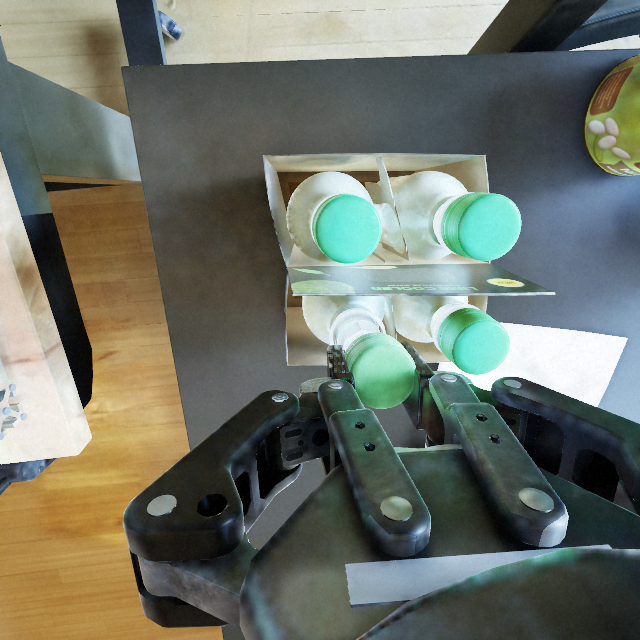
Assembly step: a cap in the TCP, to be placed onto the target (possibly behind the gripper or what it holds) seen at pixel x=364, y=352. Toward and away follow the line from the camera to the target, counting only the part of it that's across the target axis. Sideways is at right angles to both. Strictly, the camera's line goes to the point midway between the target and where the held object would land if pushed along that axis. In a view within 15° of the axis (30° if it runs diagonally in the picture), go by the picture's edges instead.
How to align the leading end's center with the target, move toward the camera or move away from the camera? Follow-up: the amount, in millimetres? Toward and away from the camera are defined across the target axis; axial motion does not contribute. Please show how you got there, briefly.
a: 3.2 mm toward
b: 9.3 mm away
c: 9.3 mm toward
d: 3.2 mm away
Leading end at (374, 363), target at (364, 352)
Gap along the axis ≈ 6.2 mm
Pushed straight on, it lands at (371, 357)
Its miss has a component of 7.0 px away from the camera
Scale that way ≈ 2.17 px/mm
Offset = 7.0 / 2.17 = 3.2 mm
=> a

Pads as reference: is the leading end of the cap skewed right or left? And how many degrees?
0°

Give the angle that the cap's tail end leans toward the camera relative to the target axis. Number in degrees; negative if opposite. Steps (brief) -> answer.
If it were straight, the cap would be seen about 27° from end-on
It's seen about 21° from end-on
Its tail end leans 27 - 21 = 6° toward the camera, so its leading end points away from the camera
=> 6
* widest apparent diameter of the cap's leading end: 64 px
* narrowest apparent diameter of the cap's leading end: 60 px
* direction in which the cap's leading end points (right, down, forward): [-0.06, -0.19, 0.98]
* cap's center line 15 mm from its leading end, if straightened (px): (382, 380)
